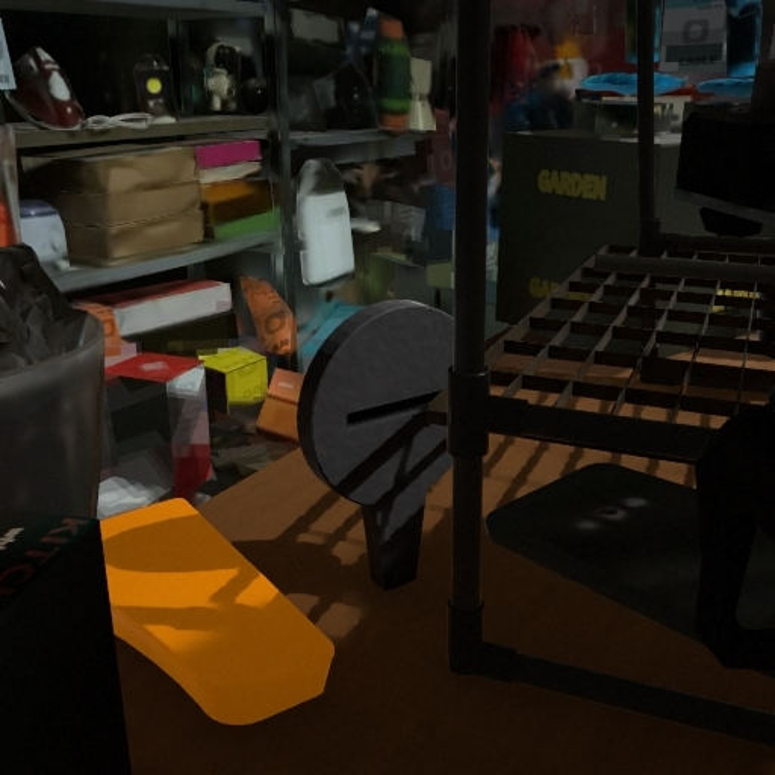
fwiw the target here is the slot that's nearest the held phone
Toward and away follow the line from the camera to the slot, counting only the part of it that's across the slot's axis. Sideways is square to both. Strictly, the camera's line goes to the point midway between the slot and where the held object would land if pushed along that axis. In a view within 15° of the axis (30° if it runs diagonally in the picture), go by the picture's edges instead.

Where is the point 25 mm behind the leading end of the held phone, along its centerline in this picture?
x=582, y=512

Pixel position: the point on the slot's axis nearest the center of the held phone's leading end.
x=565, y=490

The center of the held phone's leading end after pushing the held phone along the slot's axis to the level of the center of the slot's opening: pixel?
x=379, y=412

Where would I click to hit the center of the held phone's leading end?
x=540, y=496

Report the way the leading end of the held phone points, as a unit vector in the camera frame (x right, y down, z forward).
[-0.52, -0.15, 0.84]

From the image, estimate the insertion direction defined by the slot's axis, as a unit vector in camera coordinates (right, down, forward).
[-0.58, -0.28, 0.77]

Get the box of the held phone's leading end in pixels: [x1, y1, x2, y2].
[483, 461, 594, 533]

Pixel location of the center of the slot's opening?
x=402, y=408

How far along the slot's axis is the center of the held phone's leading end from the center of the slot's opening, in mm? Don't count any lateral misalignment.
120.4 mm

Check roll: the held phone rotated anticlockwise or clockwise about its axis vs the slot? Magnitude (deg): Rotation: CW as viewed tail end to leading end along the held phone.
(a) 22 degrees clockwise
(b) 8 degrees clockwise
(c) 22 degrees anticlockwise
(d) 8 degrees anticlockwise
d

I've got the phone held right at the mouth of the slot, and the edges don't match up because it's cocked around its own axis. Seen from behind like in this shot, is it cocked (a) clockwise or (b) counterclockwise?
b

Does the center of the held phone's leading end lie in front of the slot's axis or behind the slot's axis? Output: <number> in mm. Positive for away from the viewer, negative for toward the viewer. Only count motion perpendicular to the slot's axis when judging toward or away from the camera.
-13.2

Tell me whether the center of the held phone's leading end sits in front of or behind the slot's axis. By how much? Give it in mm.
in front, 13.2 mm

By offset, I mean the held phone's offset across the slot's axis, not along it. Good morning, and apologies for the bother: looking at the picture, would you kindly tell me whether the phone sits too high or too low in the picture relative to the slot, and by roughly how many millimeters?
Too low, by 7.0 mm

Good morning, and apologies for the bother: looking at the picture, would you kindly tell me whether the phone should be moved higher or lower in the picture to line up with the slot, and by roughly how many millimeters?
Higher, by 7.0 mm

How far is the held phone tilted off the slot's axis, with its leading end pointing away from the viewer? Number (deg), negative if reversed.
7

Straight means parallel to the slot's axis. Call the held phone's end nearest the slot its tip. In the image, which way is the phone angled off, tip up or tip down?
Tip down

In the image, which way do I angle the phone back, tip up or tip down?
Tip up
